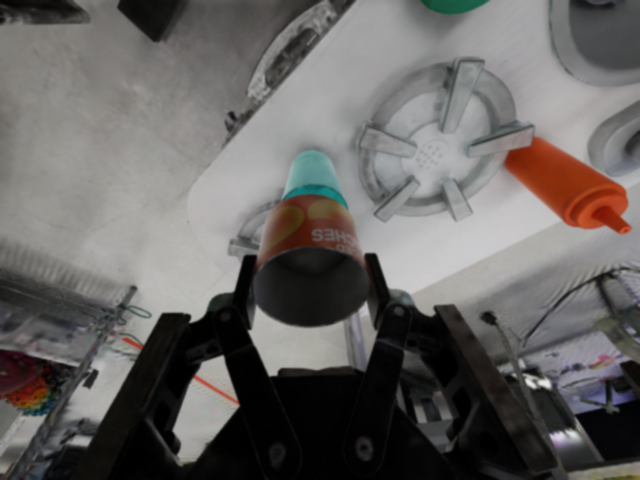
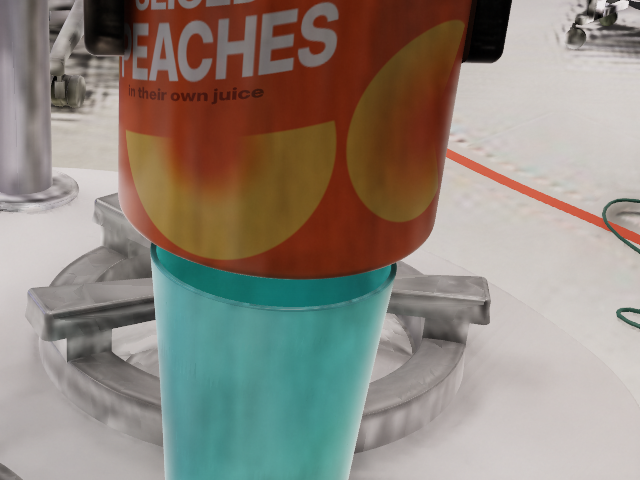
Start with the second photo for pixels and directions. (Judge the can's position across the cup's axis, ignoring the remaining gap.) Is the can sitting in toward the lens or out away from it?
out
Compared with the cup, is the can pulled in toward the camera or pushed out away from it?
Pushed out
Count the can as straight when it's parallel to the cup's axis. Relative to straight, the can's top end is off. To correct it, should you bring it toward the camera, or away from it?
away
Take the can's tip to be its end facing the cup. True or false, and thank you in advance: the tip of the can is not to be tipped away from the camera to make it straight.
True
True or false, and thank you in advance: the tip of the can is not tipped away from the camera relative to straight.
False
